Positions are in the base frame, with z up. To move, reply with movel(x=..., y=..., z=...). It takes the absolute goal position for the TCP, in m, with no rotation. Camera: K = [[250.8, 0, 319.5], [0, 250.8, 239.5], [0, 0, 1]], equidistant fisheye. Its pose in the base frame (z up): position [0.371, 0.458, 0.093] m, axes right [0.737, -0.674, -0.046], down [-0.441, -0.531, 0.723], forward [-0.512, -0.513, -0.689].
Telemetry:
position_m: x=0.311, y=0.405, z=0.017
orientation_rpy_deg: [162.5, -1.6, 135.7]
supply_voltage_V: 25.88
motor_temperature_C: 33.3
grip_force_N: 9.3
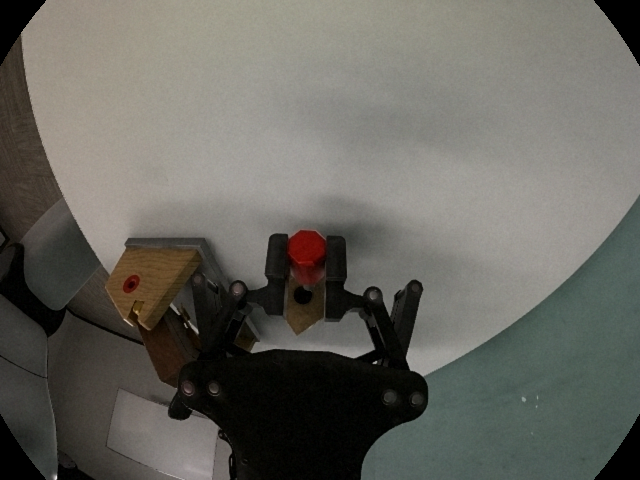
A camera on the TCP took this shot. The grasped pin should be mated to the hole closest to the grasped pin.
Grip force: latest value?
9.3 N
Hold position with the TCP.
movel(x=0.311, y=0.405, z=0.017)
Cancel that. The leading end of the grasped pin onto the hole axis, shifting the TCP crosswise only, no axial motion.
movel(x=0.306, y=0.407, z=0.021)
